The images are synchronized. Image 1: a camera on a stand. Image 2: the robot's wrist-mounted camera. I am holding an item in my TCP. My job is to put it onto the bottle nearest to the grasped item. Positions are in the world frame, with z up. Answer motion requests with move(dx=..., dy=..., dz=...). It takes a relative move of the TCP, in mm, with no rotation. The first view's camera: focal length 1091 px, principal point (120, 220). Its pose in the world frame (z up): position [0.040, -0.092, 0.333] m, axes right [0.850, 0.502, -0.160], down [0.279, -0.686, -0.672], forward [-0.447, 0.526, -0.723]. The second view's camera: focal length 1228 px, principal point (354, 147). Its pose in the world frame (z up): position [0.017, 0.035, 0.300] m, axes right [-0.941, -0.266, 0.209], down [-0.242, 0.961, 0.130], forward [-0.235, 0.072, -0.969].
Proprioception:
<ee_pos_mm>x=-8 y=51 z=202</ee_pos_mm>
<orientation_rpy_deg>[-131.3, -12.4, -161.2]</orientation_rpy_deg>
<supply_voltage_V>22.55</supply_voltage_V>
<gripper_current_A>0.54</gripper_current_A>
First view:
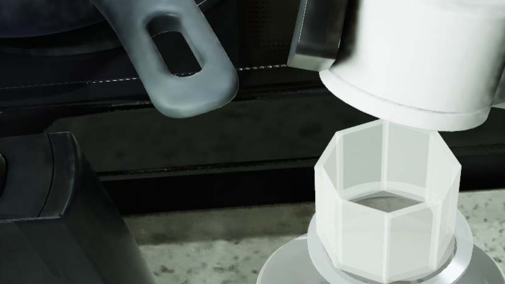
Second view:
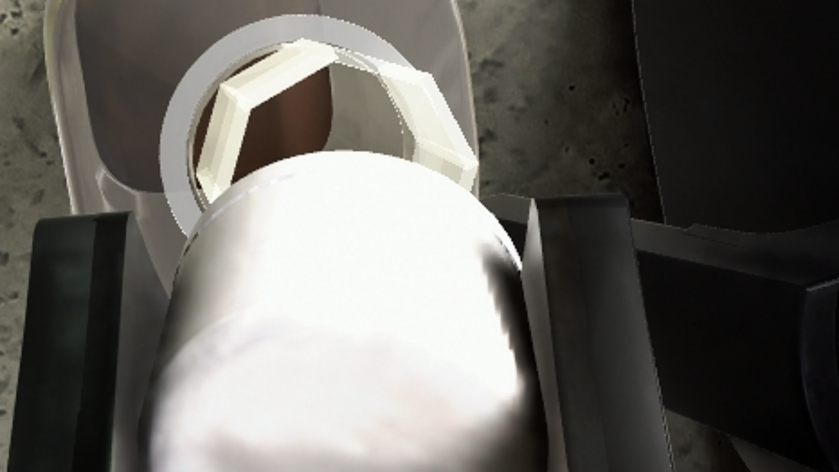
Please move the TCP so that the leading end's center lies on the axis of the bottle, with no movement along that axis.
move(dx=1, dy=-9, dz=0)
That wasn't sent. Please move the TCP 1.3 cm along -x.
move(dx=-13, dy=0, dz=0)
